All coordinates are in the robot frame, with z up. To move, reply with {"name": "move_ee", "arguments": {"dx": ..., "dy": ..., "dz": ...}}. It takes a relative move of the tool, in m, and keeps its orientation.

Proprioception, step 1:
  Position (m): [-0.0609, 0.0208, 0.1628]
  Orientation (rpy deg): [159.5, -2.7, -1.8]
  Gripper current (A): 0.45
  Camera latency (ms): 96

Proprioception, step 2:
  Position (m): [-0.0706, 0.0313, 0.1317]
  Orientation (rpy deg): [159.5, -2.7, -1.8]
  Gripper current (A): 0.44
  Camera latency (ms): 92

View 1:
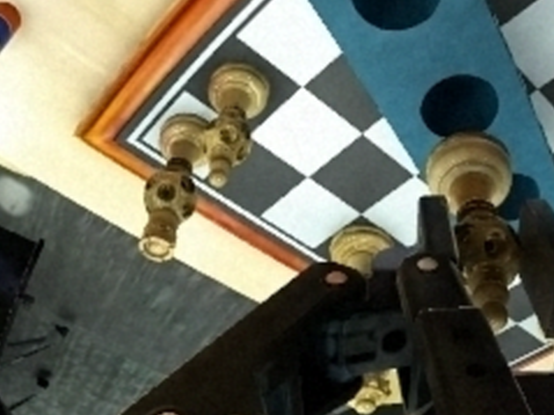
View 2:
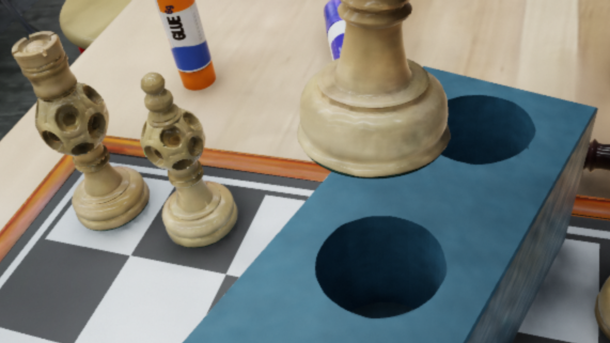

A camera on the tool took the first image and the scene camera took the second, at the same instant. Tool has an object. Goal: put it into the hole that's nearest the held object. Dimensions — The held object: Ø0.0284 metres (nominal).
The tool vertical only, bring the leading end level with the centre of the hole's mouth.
{"name": "move_ee", "arguments": {"dx": 0.0000, "dy": 0.0000, "dz": -0.0355}}
